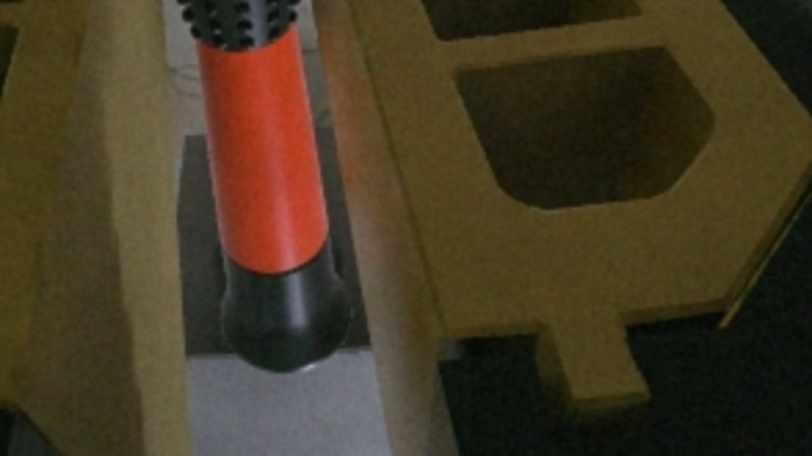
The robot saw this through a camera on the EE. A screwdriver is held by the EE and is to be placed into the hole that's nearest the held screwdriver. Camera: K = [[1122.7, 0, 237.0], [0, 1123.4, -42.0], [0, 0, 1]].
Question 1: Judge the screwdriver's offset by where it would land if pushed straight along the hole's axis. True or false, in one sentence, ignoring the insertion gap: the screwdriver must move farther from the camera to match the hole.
True, it must move farther from the camera.
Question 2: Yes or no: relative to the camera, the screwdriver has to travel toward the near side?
No
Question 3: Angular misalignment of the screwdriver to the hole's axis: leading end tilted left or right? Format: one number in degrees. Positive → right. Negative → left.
-0.4
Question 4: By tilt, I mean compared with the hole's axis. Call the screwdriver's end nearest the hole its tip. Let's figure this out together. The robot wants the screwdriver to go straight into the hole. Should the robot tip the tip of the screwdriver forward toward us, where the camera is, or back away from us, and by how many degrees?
Forward toward us, 3.0 degrees.
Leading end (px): x=287, y=320
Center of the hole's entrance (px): x=276, y=263
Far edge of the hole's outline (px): x=268, y=213
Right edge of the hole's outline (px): x=342, y=252
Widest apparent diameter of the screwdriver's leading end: 131 px
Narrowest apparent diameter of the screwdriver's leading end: 112 px
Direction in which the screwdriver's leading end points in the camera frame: [0.11, 0.79, 0.60]
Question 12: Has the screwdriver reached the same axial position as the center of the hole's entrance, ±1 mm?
Yes
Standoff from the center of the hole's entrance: 0.5 mm
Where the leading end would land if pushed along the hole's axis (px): x=287, y=323
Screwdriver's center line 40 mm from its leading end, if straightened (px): x=247, y=66
